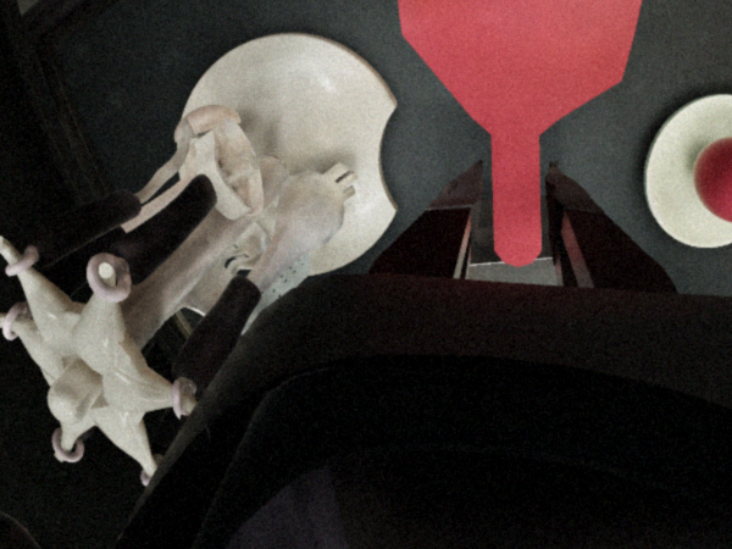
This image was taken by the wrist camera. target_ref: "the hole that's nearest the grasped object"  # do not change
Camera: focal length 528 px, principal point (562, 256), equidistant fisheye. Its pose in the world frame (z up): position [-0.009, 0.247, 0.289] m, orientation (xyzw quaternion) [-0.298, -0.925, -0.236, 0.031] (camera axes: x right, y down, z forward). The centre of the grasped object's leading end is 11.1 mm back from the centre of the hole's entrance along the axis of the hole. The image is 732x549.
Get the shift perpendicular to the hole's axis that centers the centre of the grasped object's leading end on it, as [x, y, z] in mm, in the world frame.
[-2.9, -10.3, -20.8]
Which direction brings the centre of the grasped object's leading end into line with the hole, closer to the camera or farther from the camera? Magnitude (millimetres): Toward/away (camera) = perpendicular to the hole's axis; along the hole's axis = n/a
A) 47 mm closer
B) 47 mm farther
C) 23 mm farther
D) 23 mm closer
C
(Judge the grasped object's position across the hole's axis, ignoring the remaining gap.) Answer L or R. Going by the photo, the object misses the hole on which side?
R
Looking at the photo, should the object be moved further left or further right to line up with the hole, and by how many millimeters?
Further left, 6 mm
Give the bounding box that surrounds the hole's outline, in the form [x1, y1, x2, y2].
[475, 225, 529, 246]
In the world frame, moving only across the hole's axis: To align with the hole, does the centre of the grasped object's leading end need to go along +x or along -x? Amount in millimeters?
3 mm -x
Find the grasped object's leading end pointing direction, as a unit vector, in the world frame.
[0.47, 0.72, -0.51]
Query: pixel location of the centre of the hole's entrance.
(502, 235)
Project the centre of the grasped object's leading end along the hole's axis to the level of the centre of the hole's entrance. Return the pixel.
(516, 277)
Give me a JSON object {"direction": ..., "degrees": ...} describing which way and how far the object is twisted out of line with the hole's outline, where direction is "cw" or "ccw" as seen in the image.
{"direction": "cw", "degrees": 9}
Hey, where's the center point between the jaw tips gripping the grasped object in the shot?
(513, 167)
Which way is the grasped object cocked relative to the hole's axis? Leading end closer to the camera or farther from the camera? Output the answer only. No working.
farther
